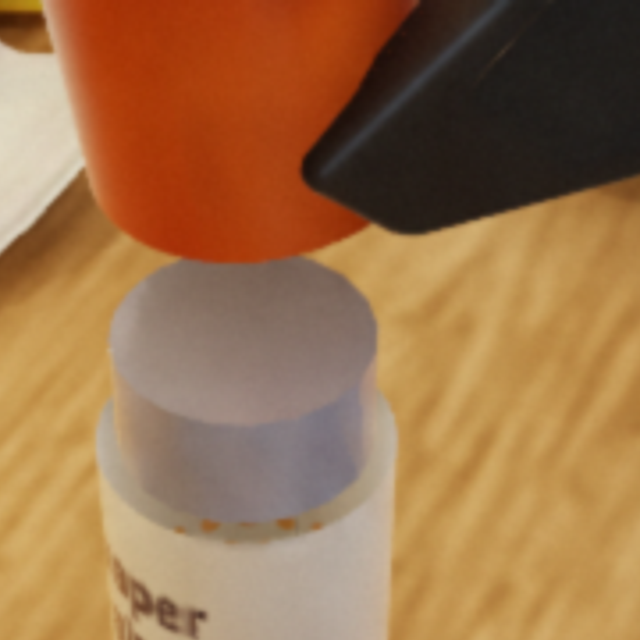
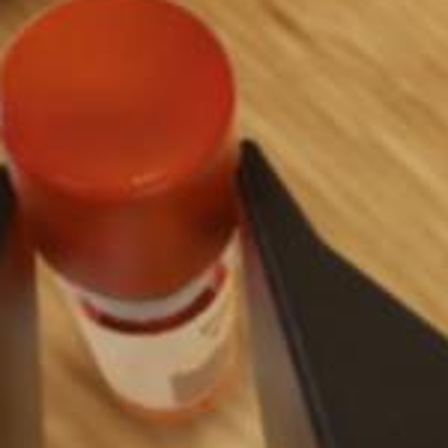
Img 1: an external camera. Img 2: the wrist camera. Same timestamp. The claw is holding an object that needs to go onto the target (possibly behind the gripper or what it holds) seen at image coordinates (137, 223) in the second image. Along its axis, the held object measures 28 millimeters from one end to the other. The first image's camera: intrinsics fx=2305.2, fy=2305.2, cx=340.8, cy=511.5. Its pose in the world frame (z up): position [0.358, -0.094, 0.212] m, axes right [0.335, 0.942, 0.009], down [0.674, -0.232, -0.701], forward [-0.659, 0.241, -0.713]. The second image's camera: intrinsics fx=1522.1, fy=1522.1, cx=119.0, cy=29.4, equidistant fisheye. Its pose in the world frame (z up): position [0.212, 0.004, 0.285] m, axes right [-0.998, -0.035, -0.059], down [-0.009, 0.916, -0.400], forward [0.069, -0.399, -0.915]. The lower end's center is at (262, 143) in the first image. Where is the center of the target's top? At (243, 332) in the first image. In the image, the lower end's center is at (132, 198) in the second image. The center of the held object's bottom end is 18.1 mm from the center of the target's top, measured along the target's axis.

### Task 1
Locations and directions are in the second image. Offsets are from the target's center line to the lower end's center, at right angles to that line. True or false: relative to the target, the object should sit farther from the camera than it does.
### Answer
True

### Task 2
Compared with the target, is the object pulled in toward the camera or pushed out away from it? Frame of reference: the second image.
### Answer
Pulled in

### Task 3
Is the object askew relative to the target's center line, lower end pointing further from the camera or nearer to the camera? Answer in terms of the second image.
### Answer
Nearer

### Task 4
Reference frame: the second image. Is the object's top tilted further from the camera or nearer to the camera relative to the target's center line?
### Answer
Further
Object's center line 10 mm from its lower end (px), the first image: (241, 37)
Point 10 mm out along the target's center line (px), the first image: (240, 235)
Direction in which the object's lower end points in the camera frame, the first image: [0.13, 0.65, 0.75]
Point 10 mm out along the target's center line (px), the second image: (133, 202)
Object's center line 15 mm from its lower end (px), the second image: (124, 141)
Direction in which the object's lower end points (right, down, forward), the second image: [0.06, 0.53, 0.84]
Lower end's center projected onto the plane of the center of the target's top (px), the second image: (139, 238)
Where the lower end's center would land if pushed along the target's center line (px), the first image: (266, 325)

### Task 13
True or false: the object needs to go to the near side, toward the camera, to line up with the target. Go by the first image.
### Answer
True

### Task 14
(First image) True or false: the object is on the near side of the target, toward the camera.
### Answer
False
